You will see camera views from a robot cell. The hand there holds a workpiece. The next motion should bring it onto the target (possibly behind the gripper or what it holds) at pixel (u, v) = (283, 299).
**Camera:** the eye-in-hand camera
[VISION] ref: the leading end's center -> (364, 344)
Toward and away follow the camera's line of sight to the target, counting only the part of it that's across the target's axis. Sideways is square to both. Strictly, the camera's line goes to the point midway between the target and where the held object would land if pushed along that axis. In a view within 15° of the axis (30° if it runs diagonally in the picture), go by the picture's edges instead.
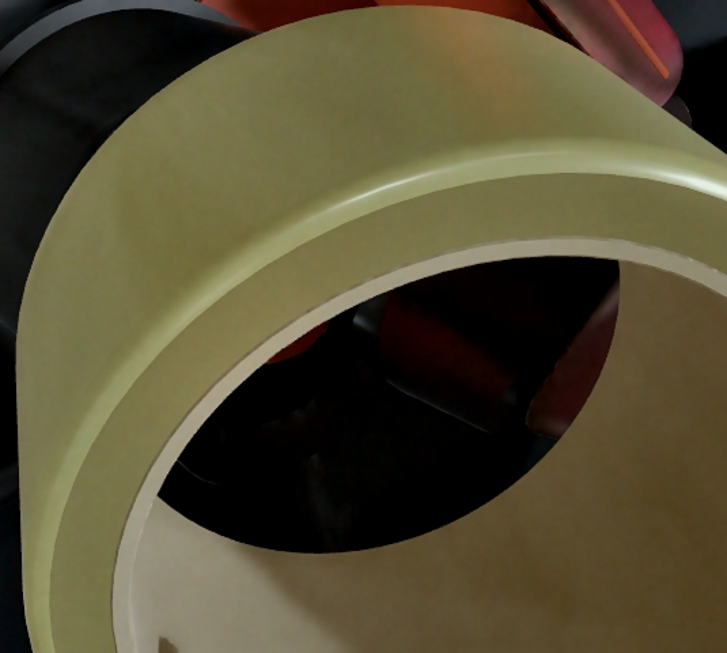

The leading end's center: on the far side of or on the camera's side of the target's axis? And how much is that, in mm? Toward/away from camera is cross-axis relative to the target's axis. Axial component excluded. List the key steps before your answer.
Leading end at (364, 344), target at (283, 299)
Gap along the axis ≈ 22.8 mm
Pushed straight on, it lands at (280, 298)
Its miss has a component of 2.5 px towards the camera
Scale that way ≈ 5.04 px/mm
Offset = 2.5 / 5.04 = 0.5 mm
=> Camera's side, 0.5 mm

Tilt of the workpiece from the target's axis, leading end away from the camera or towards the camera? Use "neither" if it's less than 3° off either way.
Away

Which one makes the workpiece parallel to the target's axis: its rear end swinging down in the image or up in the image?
Up

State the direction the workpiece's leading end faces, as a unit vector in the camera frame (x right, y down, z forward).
[-0.17, -0.50, 0.85]

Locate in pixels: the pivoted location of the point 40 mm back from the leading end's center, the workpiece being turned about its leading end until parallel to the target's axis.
(566, 455)
